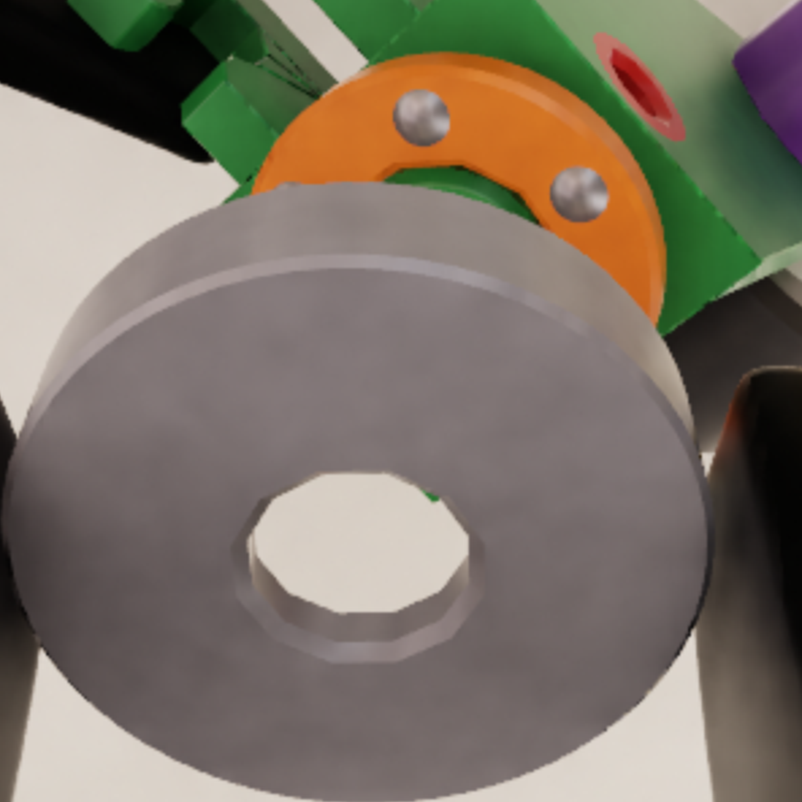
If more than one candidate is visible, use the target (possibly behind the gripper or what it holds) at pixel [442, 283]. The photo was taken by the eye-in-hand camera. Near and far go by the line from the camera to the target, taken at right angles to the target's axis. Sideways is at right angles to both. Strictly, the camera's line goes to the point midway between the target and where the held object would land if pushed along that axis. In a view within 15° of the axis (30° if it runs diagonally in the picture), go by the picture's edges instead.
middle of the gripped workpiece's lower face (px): x=364, y=475
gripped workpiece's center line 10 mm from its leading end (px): x=359, y=566
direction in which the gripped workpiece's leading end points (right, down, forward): [0.00, -0.57, 0.82]
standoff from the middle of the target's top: 36 mm
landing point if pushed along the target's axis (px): x=472, y=288

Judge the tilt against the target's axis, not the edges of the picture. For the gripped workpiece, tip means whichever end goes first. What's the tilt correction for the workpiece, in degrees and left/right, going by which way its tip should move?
16° right

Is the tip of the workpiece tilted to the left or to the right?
The tip is tilted to the left.
